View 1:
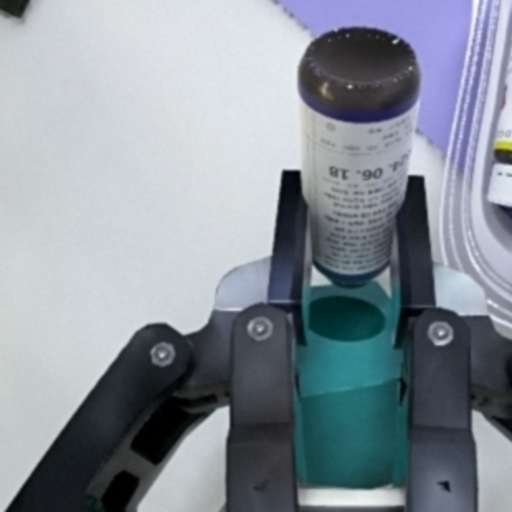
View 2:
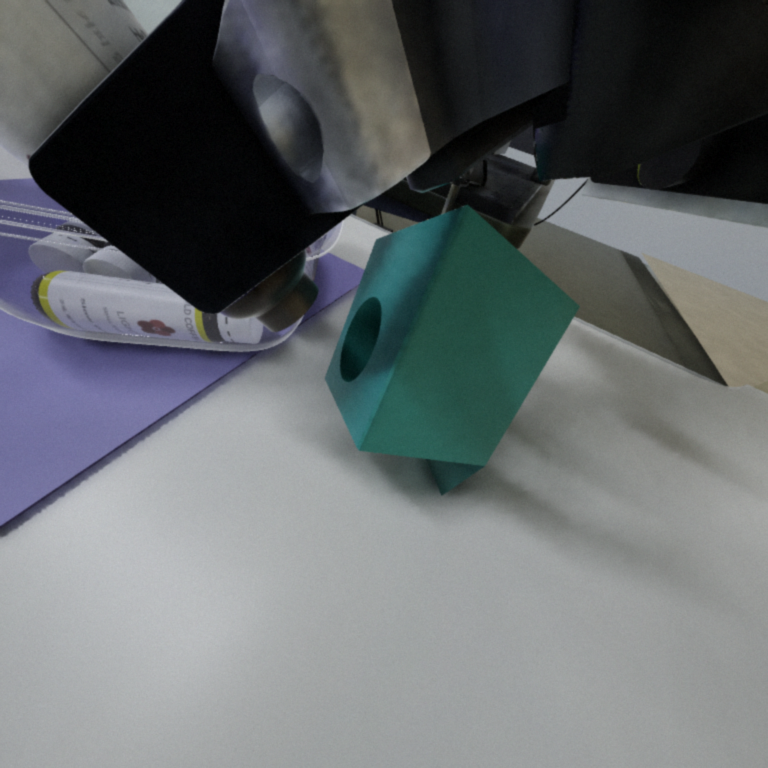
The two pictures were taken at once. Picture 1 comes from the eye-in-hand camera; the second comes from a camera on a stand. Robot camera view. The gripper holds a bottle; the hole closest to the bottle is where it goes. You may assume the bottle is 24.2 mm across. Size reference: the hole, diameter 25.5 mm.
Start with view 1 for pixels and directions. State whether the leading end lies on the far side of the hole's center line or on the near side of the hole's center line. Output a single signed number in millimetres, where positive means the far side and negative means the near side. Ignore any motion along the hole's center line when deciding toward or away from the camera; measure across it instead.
-2.0
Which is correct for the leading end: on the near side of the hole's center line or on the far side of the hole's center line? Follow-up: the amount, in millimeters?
2.0 mm to the near side
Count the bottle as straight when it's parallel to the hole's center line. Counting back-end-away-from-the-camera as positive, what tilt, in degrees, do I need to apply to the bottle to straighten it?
29 degrees
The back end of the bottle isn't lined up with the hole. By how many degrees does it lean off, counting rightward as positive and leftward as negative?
-2°
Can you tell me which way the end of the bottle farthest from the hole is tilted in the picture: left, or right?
Left
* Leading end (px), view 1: (350, 264)
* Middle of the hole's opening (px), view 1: (344, 317)
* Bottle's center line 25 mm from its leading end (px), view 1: (352, 208)
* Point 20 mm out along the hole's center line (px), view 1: (350, 258)
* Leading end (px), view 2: (293, 307)
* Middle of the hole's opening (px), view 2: (358, 339)
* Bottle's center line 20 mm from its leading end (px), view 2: (215, 228)
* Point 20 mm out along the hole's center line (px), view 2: (287, 313)
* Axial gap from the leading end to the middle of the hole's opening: 19.1 mm
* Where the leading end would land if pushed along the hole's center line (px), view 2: (361, 334)
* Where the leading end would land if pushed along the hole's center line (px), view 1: (344, 320)
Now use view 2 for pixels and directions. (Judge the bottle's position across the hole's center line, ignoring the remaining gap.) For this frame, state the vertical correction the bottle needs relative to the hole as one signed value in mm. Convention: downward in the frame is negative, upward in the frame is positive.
-1.8 mm
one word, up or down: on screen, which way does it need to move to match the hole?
down
